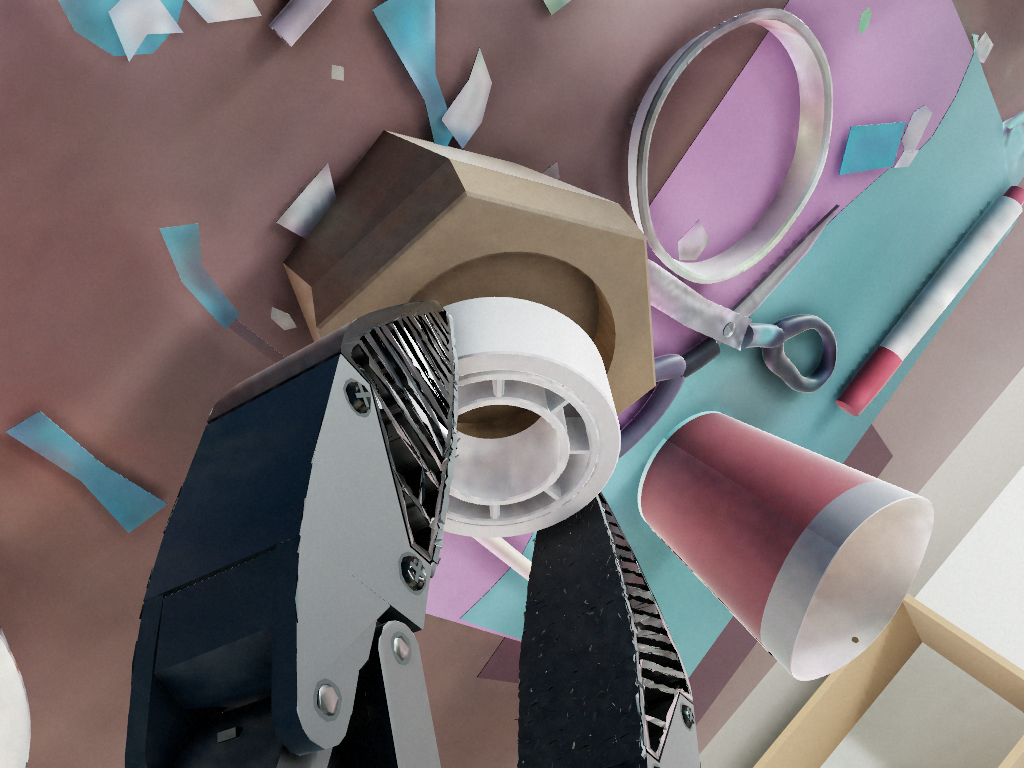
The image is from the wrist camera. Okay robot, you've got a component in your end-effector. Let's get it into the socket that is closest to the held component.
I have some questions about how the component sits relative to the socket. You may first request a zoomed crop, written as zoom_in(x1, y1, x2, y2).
zoom_in(280, 90, 740, 550)
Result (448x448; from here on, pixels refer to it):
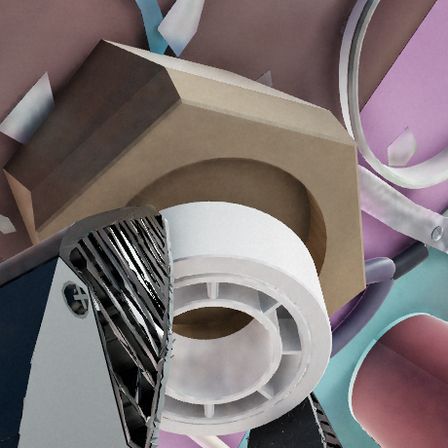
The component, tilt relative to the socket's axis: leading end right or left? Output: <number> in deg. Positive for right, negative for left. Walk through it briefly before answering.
Leading end at (206, 295)
20 mm back along its center line: (211, 353)
If it were straight, that would be at (228, 350)
The difference has a component of 16.6 px left
At about 4.68 px/mm, that's 16.6 / 4.68 = 3.5 mm
Its tail end leans asin(3.5 / 20) = 10° that way, so its leading end points right
Final answer: 10
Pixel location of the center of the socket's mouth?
(215, 263)
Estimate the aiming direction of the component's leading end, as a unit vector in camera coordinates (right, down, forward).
[-0.07, -0.61, 0.79]
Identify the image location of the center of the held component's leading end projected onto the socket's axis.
(228, 292)
